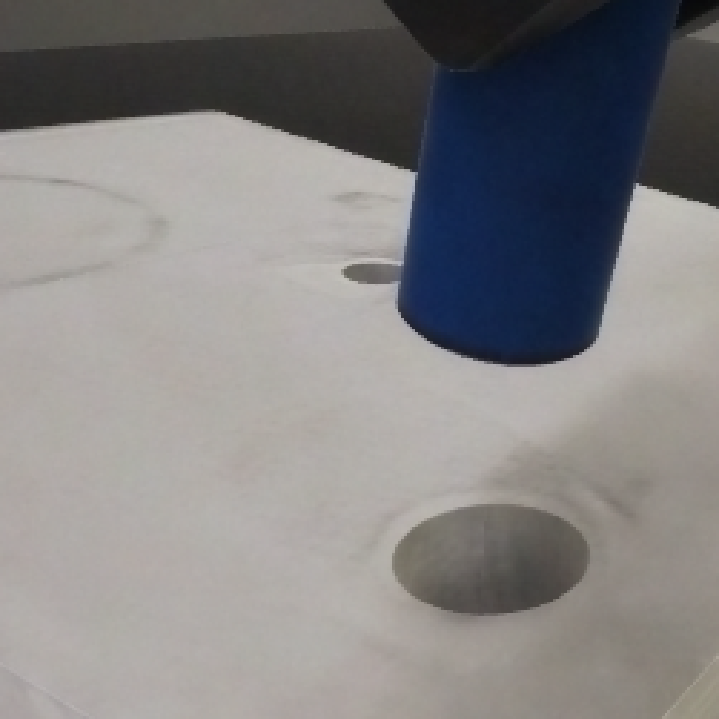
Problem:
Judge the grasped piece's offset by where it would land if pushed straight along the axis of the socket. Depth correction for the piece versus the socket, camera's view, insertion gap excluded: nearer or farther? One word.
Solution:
farther
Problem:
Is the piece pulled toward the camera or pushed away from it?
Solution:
pulled
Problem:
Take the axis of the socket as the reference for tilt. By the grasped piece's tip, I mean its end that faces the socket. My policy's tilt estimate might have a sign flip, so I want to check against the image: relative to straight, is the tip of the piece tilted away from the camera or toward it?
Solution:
The tip is tilted away from the camera.
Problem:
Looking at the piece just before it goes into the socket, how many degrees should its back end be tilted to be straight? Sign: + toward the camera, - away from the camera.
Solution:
-5°
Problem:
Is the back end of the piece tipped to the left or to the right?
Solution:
right
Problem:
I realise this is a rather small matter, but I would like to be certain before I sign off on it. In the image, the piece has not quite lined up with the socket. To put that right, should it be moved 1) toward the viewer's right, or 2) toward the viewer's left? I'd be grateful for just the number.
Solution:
1
